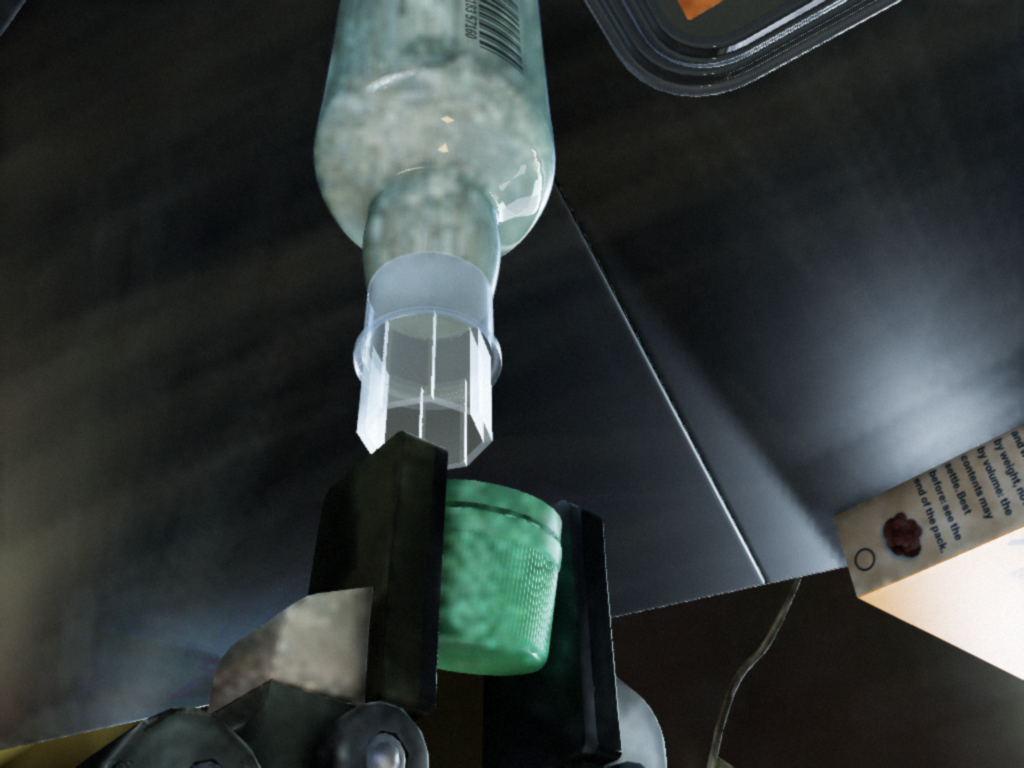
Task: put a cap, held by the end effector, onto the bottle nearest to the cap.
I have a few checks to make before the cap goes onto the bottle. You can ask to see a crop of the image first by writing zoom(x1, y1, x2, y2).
zoom(220, 330, 630, 740)
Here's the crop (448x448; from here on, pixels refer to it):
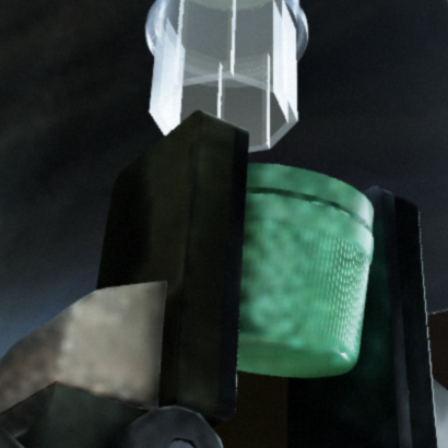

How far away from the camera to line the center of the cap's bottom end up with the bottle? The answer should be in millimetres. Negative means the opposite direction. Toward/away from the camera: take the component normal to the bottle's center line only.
-3.0

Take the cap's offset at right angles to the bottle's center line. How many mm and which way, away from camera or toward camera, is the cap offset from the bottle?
3.0 mm away from the camera.

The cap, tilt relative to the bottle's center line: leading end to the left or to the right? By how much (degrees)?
right, 9 degrees

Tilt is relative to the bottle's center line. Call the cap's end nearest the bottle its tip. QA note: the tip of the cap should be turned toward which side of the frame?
Left

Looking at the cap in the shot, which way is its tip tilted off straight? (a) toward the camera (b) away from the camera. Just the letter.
a

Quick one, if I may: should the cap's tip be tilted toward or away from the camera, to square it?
Away

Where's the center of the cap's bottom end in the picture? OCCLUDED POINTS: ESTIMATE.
(282, 199)

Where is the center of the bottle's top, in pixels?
(224, 116)

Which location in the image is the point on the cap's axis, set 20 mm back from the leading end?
(258, 348)

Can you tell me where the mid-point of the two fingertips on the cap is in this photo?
(269, 184)

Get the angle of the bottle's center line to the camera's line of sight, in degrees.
54 degrees

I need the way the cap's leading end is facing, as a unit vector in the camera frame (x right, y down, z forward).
[0.13, -0.86, 0.48]

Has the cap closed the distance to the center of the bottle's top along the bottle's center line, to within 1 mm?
no

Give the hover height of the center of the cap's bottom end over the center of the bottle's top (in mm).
11.6 mm

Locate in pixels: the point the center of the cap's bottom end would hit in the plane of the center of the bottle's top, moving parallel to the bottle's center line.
(281, 129)
